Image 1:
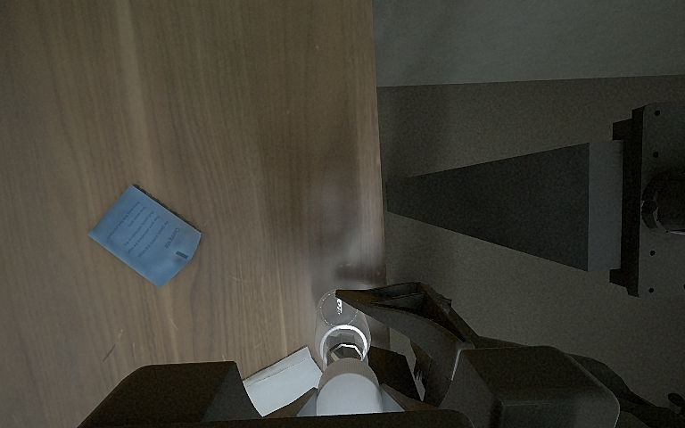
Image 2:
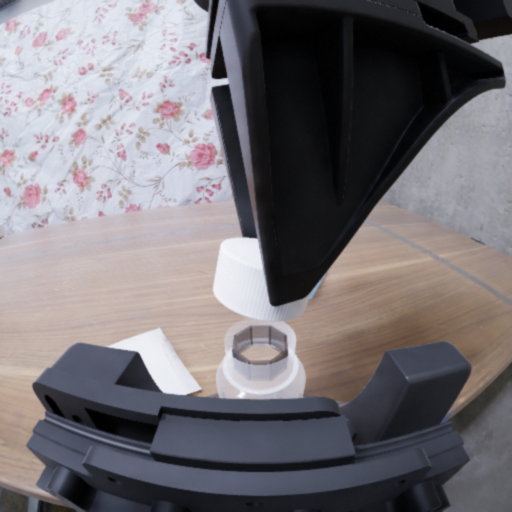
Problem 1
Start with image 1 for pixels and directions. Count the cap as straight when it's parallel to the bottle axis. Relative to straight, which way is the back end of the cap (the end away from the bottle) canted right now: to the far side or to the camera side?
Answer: Camera side

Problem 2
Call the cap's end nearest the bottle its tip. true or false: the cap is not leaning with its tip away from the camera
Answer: false

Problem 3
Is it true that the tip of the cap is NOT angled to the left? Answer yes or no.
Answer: yes

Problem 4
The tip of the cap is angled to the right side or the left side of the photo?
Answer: It is angled to the right side.
